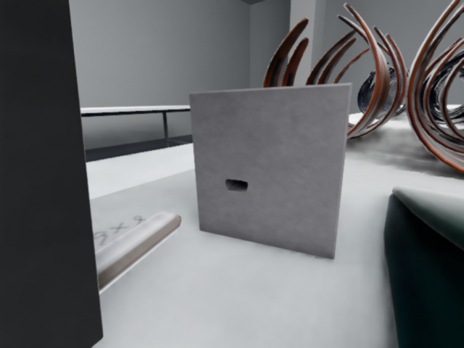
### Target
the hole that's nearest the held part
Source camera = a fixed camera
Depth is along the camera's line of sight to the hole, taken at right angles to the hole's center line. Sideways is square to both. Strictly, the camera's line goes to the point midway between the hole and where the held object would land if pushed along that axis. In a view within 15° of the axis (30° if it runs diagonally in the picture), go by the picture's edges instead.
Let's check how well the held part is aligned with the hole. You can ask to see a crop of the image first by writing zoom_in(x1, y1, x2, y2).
zoom_in(30, 80, 250, 300)
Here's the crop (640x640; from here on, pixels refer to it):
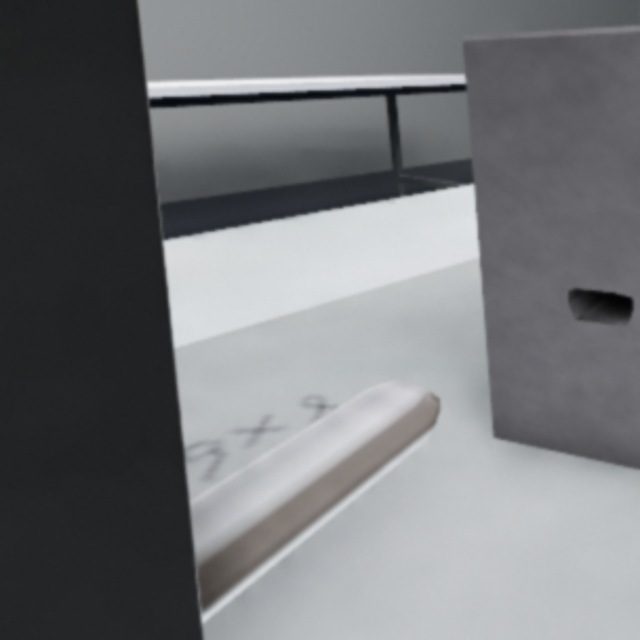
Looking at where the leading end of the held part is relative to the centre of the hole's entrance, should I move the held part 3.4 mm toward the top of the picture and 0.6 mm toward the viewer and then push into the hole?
Not yet. That move goes the wrong way. Tilt the held part's tail end 6° toward the viewer, pivoting on its leading end. Move the held part 3.4 mm toward the bottom of the picture and 0.6 mm toward the viewer. Then push it straight in.
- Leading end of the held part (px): (417, 401)
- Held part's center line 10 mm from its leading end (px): (331, 463)
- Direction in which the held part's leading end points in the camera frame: [0.47, -0.34, 0.82]
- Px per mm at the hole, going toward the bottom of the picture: 7.6
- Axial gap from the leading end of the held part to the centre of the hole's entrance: 34.7 mm
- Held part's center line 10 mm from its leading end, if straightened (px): (335, 457)
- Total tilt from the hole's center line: 6°
